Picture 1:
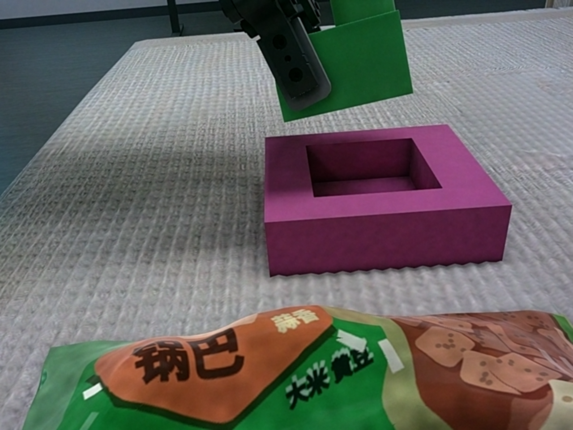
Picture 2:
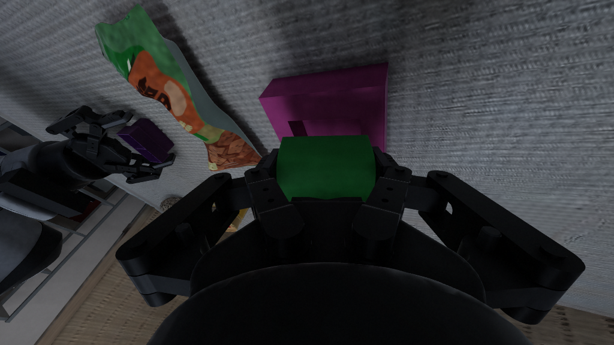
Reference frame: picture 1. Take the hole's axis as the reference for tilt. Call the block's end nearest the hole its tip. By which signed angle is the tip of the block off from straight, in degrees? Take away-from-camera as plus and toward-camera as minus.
-16°
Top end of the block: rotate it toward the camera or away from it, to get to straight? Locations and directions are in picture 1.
Toward
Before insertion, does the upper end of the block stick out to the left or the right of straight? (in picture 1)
left
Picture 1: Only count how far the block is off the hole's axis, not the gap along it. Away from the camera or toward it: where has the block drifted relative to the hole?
Away from it
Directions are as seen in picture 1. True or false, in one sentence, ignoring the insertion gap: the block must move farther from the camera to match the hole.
False, it must not move farther from the camera.
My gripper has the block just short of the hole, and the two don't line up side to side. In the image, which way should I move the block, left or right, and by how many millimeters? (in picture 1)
Right, 8.8 mm
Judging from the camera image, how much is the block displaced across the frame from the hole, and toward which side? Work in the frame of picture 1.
8.8 mm toward the left
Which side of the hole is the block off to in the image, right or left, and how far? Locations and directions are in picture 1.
Left, 8.8 mm
